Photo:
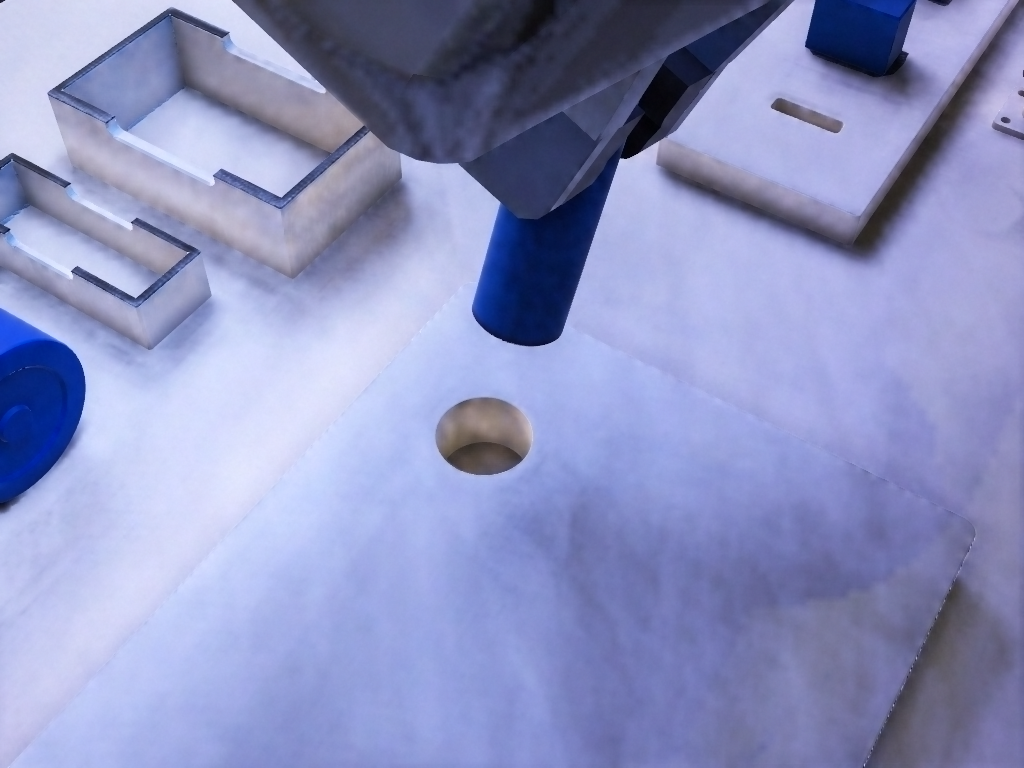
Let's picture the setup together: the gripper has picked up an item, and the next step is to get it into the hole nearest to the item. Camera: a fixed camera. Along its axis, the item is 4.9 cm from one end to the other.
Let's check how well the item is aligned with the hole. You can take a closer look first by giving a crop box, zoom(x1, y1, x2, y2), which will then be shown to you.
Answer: zoom(420, 120, 820, 520)
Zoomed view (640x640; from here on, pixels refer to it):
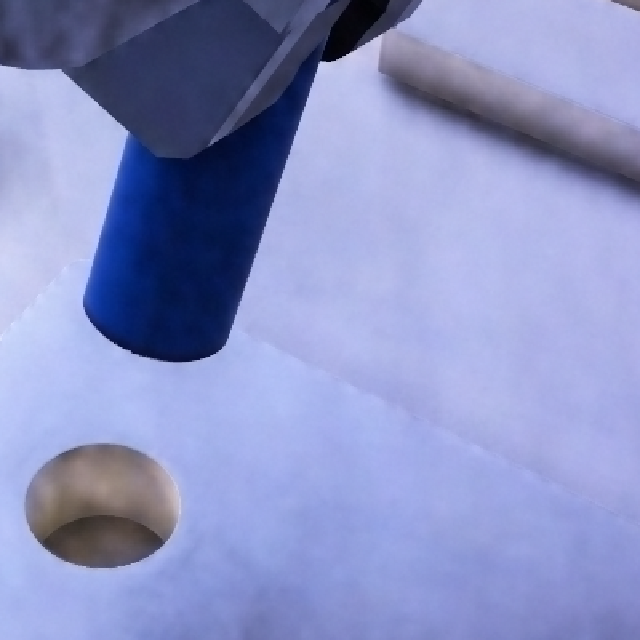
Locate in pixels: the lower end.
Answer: (155, 319)
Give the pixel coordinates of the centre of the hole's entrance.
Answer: (102, 504)
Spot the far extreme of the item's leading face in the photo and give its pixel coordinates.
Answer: (150, 277)
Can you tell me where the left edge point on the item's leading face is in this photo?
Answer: (81, 304)
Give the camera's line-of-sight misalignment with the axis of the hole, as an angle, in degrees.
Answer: 37°
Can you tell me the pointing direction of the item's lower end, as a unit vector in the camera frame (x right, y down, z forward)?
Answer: [-0.24, 0.77, 0.59]
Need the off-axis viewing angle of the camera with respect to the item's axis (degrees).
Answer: 57°
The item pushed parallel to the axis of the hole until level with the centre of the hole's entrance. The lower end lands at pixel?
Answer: (151, 464)
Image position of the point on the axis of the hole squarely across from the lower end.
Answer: (101, 359)
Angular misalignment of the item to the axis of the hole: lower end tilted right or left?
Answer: left
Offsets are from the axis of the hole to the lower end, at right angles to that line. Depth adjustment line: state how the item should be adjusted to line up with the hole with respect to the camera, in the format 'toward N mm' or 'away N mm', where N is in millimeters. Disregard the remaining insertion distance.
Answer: toward 5.6 mm
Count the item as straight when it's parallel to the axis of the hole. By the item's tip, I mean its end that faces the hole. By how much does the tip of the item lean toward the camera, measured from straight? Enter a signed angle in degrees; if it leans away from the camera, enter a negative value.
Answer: 13°
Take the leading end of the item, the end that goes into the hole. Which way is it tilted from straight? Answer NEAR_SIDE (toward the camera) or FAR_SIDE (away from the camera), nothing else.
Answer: NEAR_SIDE
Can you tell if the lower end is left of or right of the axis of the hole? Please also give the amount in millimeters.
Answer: right, 5.5 mm
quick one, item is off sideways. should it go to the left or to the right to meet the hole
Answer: to the left
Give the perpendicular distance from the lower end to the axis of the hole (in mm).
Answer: 7.9 mm
